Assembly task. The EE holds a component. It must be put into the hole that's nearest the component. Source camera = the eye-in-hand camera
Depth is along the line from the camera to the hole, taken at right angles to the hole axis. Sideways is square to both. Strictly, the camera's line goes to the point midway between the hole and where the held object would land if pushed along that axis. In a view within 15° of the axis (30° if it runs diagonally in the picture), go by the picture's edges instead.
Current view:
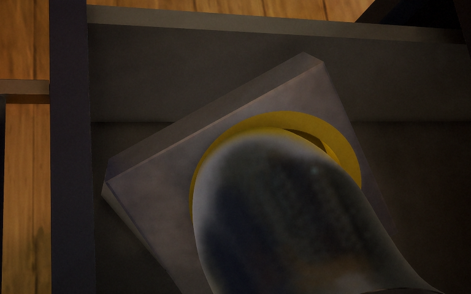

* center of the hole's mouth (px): [277, 196]
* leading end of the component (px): [260, 190]
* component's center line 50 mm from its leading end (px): [281, 230]
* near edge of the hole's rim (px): [244, 139]
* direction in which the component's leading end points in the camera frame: [-0.17, -0.32, 0.93]
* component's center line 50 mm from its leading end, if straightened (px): [282, 230]
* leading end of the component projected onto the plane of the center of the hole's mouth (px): [259, 188]
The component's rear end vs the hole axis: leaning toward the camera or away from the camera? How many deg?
toward, 1°
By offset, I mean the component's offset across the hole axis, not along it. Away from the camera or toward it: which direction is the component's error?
Toward the camera.
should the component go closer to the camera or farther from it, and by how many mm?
farther from the camera, 11 mm
